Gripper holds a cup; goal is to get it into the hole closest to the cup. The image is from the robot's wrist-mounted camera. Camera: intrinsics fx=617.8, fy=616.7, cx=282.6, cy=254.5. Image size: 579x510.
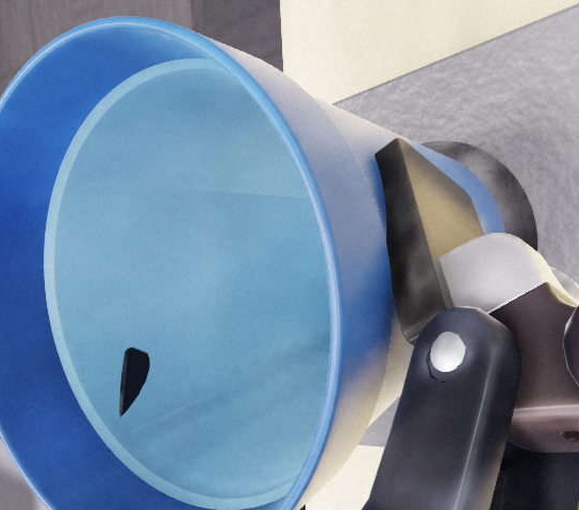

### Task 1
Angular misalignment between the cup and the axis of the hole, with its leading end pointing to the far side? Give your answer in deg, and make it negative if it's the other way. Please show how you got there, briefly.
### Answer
Leading end at (410, 247)
50 mm back along its center line: (327, 260)
If it were straight, that would be at (305, 265)
The difference has a component of 21.4 px to the near side
At about 3.08 px/mm, that's 21.4 / 3.08 = 6.9 mm
Its tail end leans asin(6.9 / 50) = 8° that way, so its leading end points to the far side
Final answer: 8

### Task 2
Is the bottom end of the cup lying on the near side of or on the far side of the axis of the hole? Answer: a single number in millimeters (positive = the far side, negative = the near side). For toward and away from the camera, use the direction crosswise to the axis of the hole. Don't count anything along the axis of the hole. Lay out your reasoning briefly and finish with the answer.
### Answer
Leading end at (410, 247), hole at (437, 241)
Gap along the axis ≈ 18.5 mm
Pushed straight in, it lands at (439, 241)
Its miss has a component of 2.1 px to the near side
Scale that way ≈ 2.71 px/mm
Offset = 2.1 / 2.71 = 0.8 mm
Final answer: -0.8

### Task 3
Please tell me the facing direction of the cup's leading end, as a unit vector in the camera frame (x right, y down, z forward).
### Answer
[0.57, -0.08, 0.82]

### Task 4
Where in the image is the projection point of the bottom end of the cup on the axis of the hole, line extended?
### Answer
(408, 246)

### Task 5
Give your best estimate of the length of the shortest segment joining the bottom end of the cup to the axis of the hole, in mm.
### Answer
0.9
